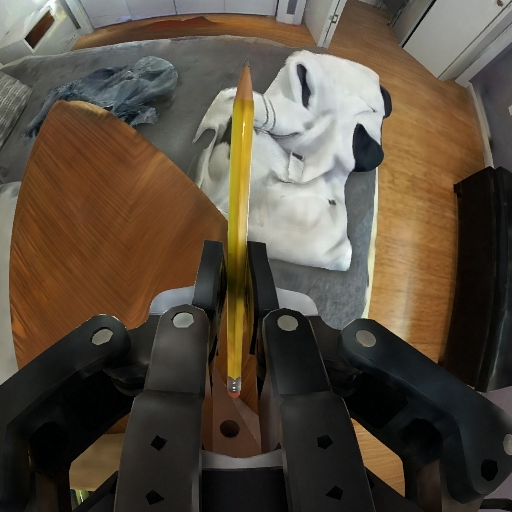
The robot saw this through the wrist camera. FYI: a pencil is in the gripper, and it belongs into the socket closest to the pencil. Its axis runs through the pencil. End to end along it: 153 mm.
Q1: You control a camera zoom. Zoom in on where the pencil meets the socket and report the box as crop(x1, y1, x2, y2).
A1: crop(170, 370, 280, 480)
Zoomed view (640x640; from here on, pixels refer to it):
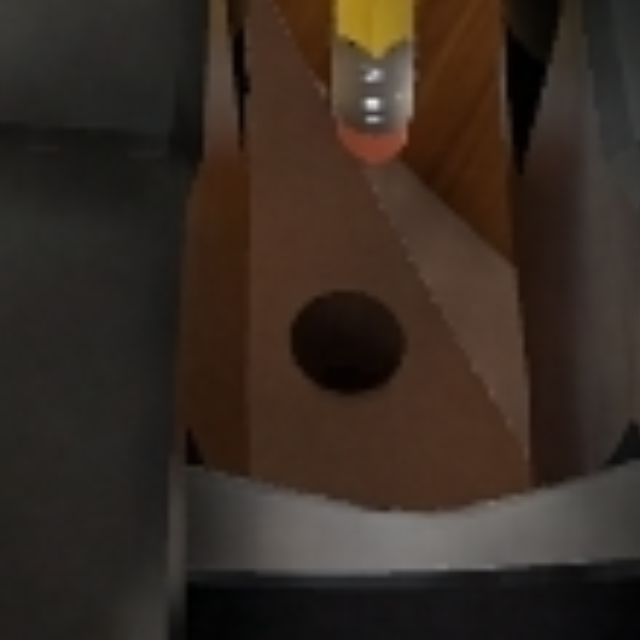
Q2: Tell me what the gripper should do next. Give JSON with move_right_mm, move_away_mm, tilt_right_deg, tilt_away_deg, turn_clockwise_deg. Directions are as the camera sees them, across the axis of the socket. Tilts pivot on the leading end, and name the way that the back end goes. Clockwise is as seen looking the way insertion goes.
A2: {"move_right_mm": -2.3, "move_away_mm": -5.9, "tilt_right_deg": 0, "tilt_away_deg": 1, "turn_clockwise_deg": 0}
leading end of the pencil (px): (372, 135)
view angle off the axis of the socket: 27°
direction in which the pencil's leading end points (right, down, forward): [-0.07, 0.90, 0.43]
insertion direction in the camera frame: [-0.07, 0.90, 0.42]
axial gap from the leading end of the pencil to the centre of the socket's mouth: 33.6 mm
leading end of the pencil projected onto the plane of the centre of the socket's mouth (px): (368, 297)
